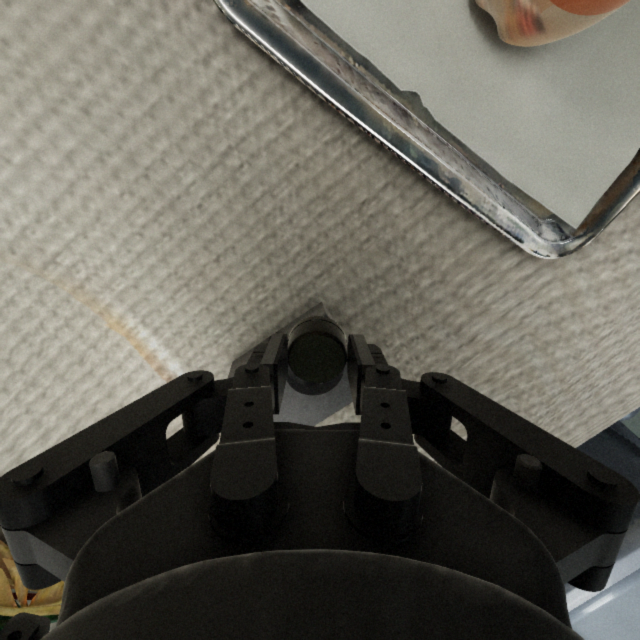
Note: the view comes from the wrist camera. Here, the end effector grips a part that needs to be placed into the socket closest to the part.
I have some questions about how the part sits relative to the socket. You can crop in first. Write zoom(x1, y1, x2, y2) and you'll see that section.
zoom(230, 190, 430, 390)
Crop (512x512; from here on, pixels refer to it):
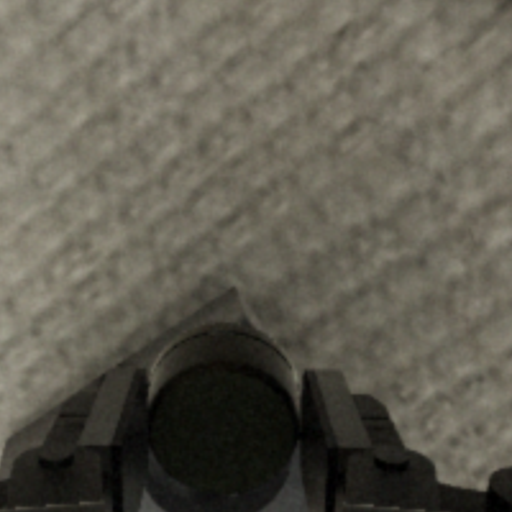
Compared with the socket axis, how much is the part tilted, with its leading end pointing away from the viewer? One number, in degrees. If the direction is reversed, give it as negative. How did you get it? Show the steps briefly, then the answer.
If it were straight, the part would be seen about 24° from end-on
It's seen about 29° from end-on
Its tail end leans 29 - 24 = 5° away from the viewer, so its leading end points toward the viewer
Answer: -5
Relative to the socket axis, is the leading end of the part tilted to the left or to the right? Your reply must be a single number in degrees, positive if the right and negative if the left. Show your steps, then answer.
Leading end at (224, 388)
10 mm back along its center line: (223, 412)
If it were straight, that would be at (229, 408)
The difference has a component of 6.5 px to the left
At about 4.93 px/mm, that's 6.5 / 4.93 = 1.3 mm
Its tail end leans asin(1.3 / 10) = 7° that way, so its leading end points to the right
Answer: 7
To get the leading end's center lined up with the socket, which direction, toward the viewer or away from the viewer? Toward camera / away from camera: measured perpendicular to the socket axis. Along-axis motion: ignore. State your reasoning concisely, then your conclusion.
Leading end at (224, 388), socket at (216, 459)
Gap along the axis ≈ 9.3 mm
Pushed straight in, it lands at (219, 371)
Its miss has a component of 85.0 px toward the viewer
Scale that way ≈ 3.94 px/mm
Offset = 85.0 / 3.94 = 21.6 mm
Answer: away
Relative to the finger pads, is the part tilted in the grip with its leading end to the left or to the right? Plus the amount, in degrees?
0°
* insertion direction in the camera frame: [-0.11, -0.34, 0.93]
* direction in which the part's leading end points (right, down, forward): [0.01, -0.43, 0.90]
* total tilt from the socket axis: 9°
